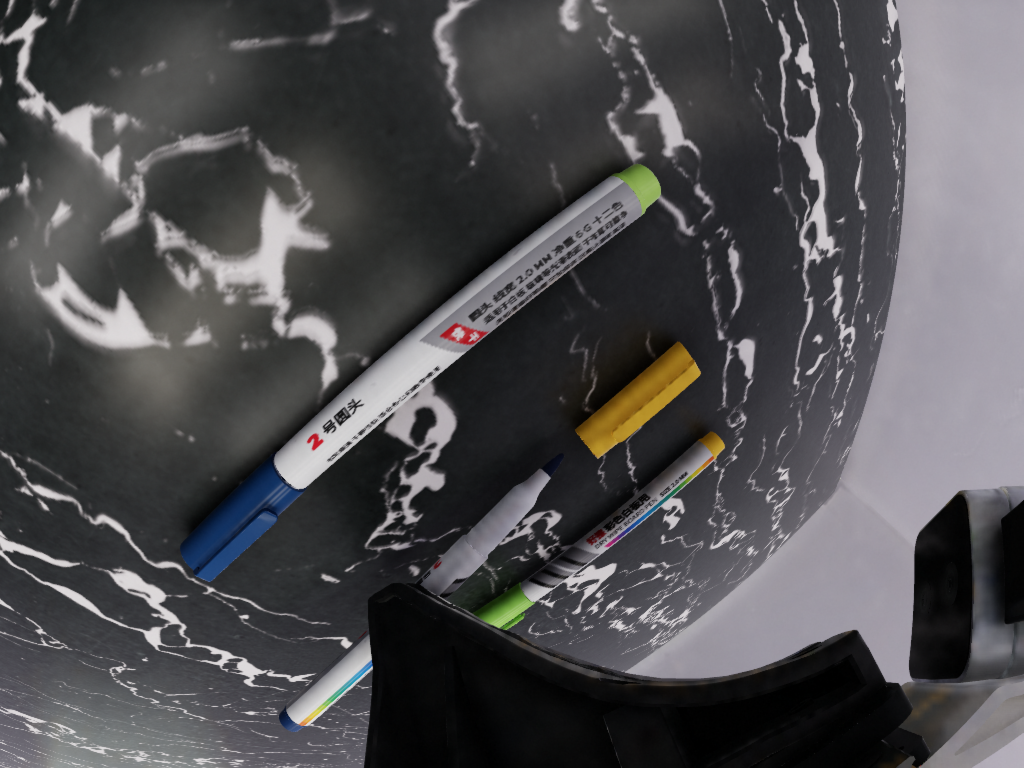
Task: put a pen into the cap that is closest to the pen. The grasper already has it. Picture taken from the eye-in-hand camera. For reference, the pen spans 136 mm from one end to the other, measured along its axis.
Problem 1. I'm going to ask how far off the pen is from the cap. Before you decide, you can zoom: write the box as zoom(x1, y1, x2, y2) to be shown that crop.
zoom(480, 390, 620, 530)
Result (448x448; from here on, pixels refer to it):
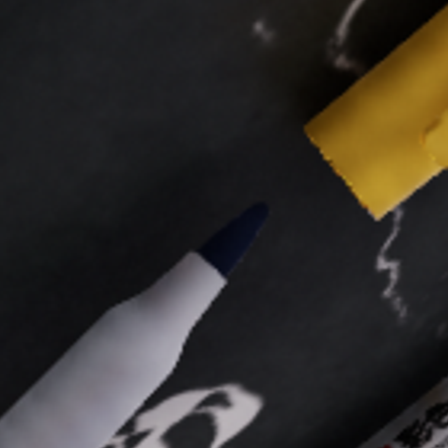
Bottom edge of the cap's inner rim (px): (371, 214)
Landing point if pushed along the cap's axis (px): (325, 156)

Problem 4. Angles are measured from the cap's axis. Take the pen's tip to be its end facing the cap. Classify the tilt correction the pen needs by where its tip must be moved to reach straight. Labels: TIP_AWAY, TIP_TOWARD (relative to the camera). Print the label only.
TIP_TOWARD

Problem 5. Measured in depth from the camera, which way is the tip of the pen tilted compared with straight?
Away from the camera
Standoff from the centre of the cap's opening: 6.8 mm
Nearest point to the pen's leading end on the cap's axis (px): (280, 221)
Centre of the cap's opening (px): (339, 174)
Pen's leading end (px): (266, 203)
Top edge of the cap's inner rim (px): (307, 134)
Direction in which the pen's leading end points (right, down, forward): [0.68, -0.72, 0.11]
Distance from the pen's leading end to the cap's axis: 2.2 mm
